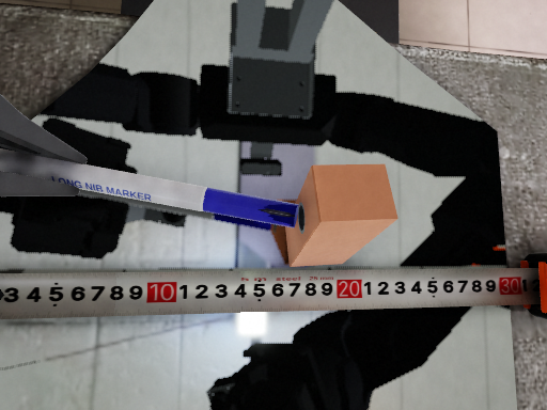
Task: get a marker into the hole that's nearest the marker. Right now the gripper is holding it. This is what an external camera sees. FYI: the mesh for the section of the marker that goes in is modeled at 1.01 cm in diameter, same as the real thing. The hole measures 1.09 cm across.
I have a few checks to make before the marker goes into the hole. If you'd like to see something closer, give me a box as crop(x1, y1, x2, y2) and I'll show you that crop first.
crop(190, 170, 310, 290)
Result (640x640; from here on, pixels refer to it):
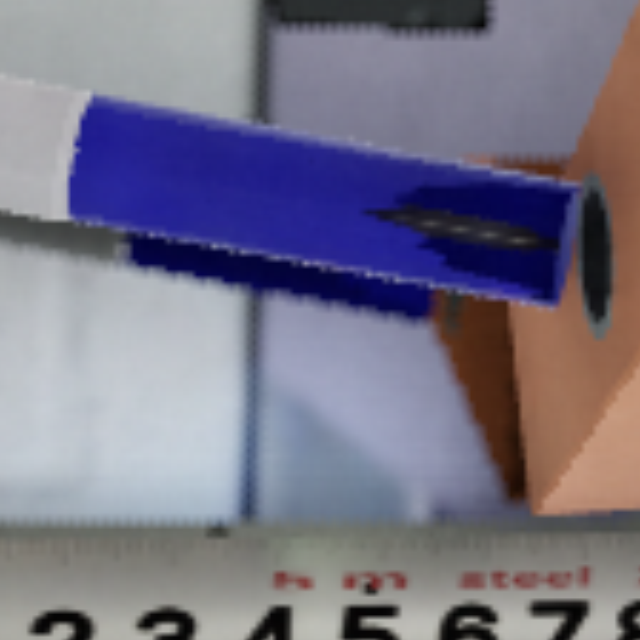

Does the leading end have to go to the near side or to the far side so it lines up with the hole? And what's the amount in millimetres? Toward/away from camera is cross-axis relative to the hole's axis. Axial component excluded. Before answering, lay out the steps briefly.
Leading end at (566, 246), hole at (594, 255)
Gap along the axis ≈ 2.6 mm
Pushed straight in, it lands at (598, 245)
Its miss has a component of 4.0 px to the near side
Scale that way ≈ 2.75 px/mm
Offset = 4.0 / 2.75 = 1.5 mm
Answer: 1.5 mm to the far side

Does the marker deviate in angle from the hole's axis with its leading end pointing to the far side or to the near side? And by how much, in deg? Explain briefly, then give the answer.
If it were straight, the marker would be seen about 78° from end-on
It's seen about 84° from end-on
Its rear end leans 84 - 78 = 6° to the far side, so its leading end points to the near side
Answer: 6° to the near side

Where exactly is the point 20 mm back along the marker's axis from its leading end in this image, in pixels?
(315, 200)

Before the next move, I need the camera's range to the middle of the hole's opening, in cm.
14.5 cm

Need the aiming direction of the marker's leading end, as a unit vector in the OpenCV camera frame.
[0.98, 0.18, 0.04]
